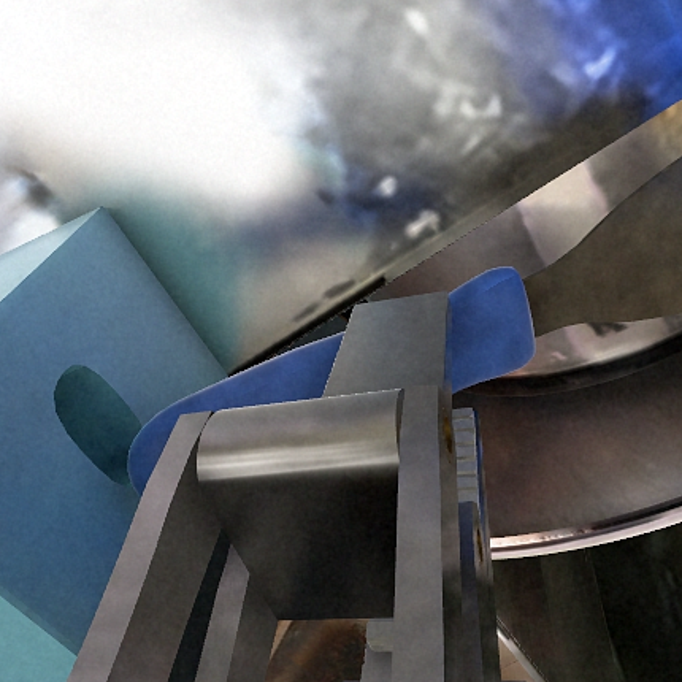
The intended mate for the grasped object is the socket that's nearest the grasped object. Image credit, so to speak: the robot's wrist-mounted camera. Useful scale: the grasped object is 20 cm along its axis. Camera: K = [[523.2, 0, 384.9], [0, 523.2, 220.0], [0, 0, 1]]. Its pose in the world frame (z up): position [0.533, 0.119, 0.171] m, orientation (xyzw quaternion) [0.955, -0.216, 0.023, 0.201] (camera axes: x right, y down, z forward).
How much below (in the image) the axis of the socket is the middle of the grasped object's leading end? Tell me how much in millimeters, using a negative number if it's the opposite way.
16.0
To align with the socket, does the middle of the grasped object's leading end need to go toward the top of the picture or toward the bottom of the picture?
up
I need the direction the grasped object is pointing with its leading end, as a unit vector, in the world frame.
[-0.97, 0.15, 0.19]
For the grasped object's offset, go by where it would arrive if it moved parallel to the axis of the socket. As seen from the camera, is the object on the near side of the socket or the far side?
near
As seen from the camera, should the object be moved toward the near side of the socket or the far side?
far
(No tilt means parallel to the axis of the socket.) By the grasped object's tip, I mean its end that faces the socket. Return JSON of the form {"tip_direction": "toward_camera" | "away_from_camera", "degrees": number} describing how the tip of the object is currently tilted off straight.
{"tip_direction": "toward_camera", "degrees": 14}
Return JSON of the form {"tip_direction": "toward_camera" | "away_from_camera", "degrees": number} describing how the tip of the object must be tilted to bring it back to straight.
{"tip_direction": "away_from_camera", "degrees": 14}
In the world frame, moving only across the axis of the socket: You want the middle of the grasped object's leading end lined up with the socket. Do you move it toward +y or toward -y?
+y
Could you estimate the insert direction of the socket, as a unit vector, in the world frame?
[-1.00, 0.00, 0.00]
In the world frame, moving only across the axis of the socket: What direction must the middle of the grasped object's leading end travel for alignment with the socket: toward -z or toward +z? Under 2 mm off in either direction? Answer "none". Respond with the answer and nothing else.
-z
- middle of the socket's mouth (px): (106, 425)
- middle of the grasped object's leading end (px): (139, 485)
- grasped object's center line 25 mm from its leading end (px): (241, 439)
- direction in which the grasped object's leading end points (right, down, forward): [-0.91, 0.36, -0.19]
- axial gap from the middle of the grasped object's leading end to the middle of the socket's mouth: 4.2 mm
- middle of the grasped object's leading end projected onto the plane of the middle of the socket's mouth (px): (123, 492)
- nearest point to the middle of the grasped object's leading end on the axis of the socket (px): (121, 418)
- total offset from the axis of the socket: 16.0 mm
